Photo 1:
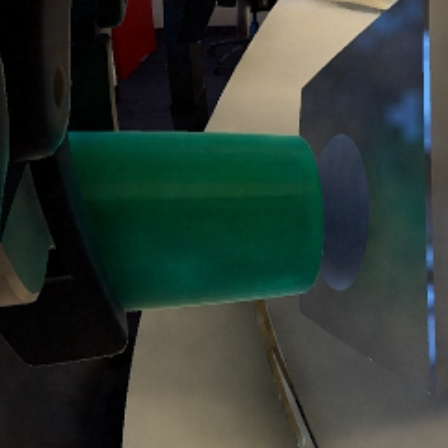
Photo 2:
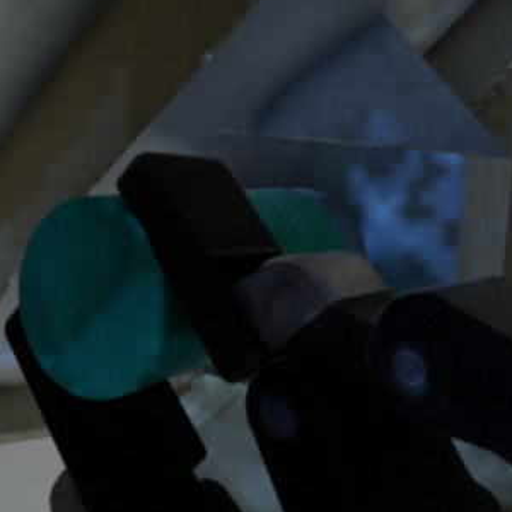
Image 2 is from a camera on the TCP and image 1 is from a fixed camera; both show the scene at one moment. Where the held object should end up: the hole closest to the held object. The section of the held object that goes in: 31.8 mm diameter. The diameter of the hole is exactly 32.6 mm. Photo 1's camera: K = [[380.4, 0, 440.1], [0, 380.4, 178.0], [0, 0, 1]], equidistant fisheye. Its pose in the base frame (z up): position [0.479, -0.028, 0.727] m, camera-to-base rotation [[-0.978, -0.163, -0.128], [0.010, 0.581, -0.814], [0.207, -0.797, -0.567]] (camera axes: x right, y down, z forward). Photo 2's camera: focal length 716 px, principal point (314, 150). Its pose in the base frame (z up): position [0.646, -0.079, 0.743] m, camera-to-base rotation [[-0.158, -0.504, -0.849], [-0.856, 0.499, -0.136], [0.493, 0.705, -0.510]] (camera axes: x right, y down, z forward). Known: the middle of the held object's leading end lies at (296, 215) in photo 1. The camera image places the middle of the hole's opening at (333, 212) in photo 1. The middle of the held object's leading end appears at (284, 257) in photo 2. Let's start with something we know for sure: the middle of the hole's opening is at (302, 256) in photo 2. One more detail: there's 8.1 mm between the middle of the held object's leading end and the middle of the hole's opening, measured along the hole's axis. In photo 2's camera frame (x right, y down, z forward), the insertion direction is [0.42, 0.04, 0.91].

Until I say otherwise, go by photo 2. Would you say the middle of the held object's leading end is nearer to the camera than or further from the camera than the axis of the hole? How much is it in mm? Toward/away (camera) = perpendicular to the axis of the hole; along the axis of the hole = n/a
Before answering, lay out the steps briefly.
Photo 2: leading end at (284, 257), hole at (302, 256)
Photo 1: leading end at (296, 215), hole at (333, 212)
Let g be the gap along the axis, d the offset away from photo 2's camera, and s the offset downward in photo 2
s ≈ -0.7 mm
In photo 2 it looks 3.9 mm out along the axis: 0.44 g + 0.9 d = 3.9
In photo 1 it looks 7.7 mm out along the axis: 0.93 g - 0.14 d - 0.35 s = 7.7
Solving: g = 8.1 mm, d = 0.4 mm
So: 0.4 mm further
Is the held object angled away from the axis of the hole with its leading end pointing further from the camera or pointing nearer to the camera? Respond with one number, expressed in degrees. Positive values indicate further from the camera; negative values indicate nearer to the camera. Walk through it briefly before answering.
If it were straight, the held object would be seen about 28° from end-on
It's seen about 31° from end-on
Its rear end leans 31 - 28 = 3° further from the camera, so its leading end points nearer to the camera
So: -3
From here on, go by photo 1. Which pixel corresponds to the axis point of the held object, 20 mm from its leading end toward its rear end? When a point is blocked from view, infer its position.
(198, 218)
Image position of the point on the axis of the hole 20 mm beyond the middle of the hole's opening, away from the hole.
(239, 210)
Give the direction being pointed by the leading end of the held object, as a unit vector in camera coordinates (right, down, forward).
[0.77, 0.00, 0.64]
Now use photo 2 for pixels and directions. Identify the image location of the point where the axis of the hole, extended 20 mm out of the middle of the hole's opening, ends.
(260, 265)
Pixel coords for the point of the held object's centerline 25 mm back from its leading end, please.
(219, 271)
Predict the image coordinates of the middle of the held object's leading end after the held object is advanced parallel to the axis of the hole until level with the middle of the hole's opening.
(300, 253)
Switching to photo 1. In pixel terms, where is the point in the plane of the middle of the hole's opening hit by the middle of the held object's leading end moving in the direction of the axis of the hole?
(333, 215)
